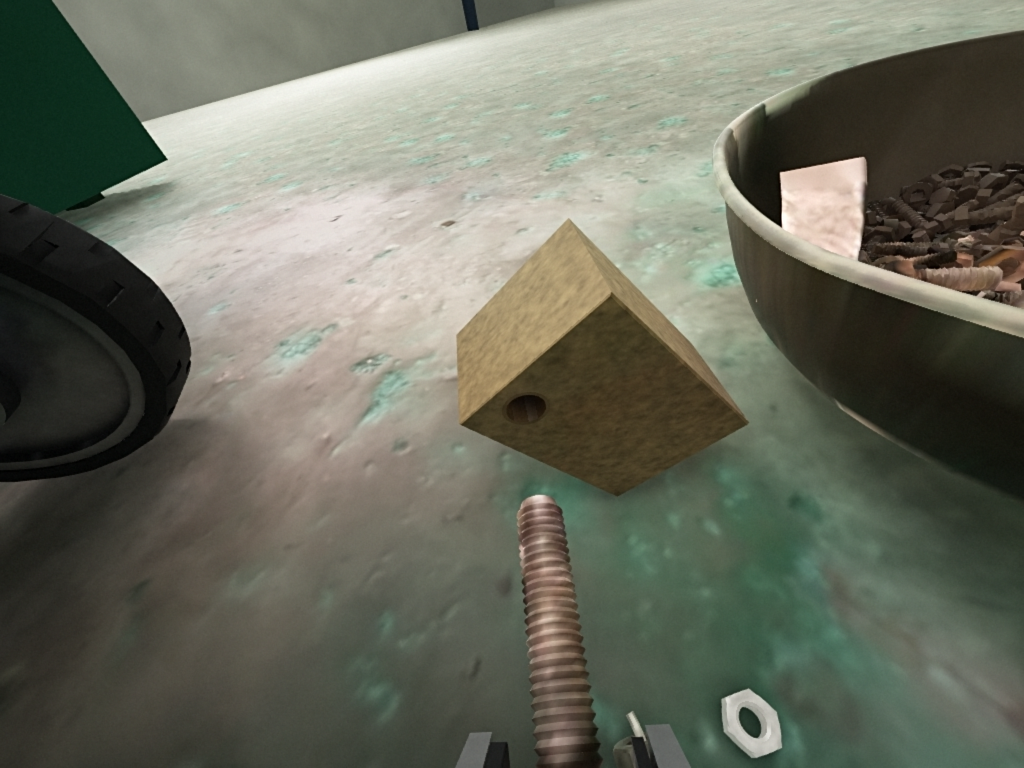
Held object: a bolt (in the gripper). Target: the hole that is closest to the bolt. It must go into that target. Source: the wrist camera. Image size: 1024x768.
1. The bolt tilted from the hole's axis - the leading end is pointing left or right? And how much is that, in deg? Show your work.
Leading end at (538, 504)
30 mm back along its center line: (554, 640)
If it were straight, that would be at (563, 639)
The difference has a component of 8.8 px left
At about 4.92 px/mm, that's 8.8 / 4.92 = 1.8 mm
Its tail end leans asin(1.8 / 30) = 3° that way, so its leading end points right
Answer: Right, 3°
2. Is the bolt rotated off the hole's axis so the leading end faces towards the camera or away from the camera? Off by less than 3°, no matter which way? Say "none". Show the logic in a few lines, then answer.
If it were straight, the bolt would be seen about 63° from end-on
It's seen about 62° from end-on
Its tail end leans 63 - 62 = 1° towards the camera, so its leading end points away from the camera
Answer: none
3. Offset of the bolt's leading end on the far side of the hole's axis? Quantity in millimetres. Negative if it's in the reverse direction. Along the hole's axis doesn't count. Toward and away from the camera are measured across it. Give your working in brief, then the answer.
Leading end at (538, 504), hole at (526, 409)
Gap along the axis ≈ 29.5 mm
Pushed straight in, it lands at (522, 417)
Its miss has a component of 7.6 px away from the camera
Scale that way ≈ 2.09 px/mm
Offset = 7.6 / 2.09 = 3.6 mm
Answer: 3.6
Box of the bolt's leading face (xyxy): [519, 494, 557, 513]
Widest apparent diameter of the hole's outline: 41 px
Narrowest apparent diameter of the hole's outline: 27 px
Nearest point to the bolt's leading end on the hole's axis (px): (543, 496)
